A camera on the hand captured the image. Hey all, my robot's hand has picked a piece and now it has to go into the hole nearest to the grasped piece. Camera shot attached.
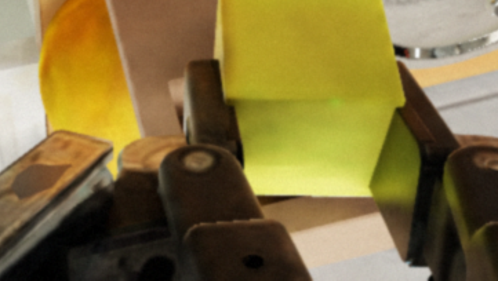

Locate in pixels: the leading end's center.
[288, 135]
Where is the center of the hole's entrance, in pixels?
[264, 127]
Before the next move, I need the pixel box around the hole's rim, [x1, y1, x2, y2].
[167, 46, 371, 219]
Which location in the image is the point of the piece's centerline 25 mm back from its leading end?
[303, 52]
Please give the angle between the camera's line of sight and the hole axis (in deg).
29°
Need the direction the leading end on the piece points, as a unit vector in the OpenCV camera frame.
[0.03, 0.68, 0.73]
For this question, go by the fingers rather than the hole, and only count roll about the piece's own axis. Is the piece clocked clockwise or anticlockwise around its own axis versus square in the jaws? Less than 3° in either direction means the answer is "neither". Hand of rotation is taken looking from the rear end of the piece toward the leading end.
neither
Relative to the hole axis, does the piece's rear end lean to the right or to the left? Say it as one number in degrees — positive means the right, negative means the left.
+2
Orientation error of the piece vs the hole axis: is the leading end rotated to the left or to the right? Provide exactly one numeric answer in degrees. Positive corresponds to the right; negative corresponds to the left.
-2
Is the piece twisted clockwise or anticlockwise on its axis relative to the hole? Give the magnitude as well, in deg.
clockwise, 14°
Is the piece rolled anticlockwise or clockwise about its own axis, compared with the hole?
clockwise
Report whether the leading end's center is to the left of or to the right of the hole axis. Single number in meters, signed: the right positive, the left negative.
+0.0049
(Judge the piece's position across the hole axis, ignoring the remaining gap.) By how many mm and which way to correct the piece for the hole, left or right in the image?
4.9 mm left
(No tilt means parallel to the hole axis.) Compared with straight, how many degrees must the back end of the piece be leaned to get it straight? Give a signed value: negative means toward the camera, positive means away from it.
-9°
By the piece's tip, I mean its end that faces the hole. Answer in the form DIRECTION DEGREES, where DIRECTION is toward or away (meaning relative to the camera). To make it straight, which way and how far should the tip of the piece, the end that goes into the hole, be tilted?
away 9
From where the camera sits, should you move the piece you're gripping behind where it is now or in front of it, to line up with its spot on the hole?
Behind
